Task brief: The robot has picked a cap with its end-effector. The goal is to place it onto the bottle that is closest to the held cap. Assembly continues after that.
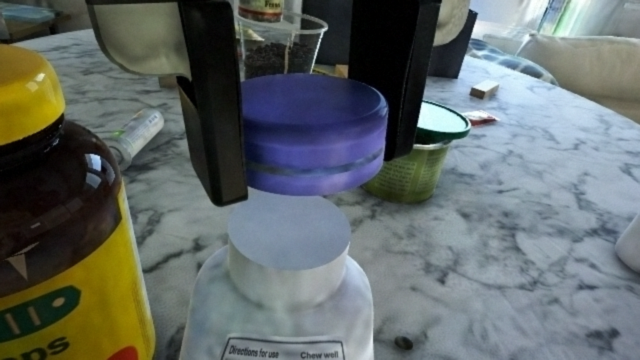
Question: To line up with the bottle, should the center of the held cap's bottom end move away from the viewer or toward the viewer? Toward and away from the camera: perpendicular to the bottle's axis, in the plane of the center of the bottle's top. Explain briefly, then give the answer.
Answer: Leading end at [302, 153], bottle at [290, 224]
Gap along the axis ≈ 24.2 mm
Pushed straight on, it lands at [294, 227]
Its miss has a component of 3.1 px toward the viewer
Scale that way ≈ 2.31 px/mm
Offset = 3.1 / 2.31 = 1.3 mm
=> Away

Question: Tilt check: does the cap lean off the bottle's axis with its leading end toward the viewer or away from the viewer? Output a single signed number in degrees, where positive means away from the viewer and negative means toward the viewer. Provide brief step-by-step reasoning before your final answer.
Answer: If it were straight, the cap would be seen about 60° from end-on
It's seen about 63° from end-on
Its upper end leans 63 - 60 = 3° away from the viewer, so its leading end points toward the viewer
=> -3

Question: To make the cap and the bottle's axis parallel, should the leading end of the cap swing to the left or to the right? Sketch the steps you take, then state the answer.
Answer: Leading end at [302, 153]
10 mm back along its center line: [302, 115]
If it were straight, that would be at [306, 116]
The difference has a component of 4.1 px to the left
At about 4.28 px/mm, that's 4.1 / 4.28 = 1.0 mm
Its upper end leans asin(1.0 / 10) = 6° that way, so its leading end points to the right
=> Left
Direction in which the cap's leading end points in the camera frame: [-0.02, 0.86, 0.51]
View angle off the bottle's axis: 49 degrees
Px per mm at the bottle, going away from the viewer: 2.3
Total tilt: 6 degrees
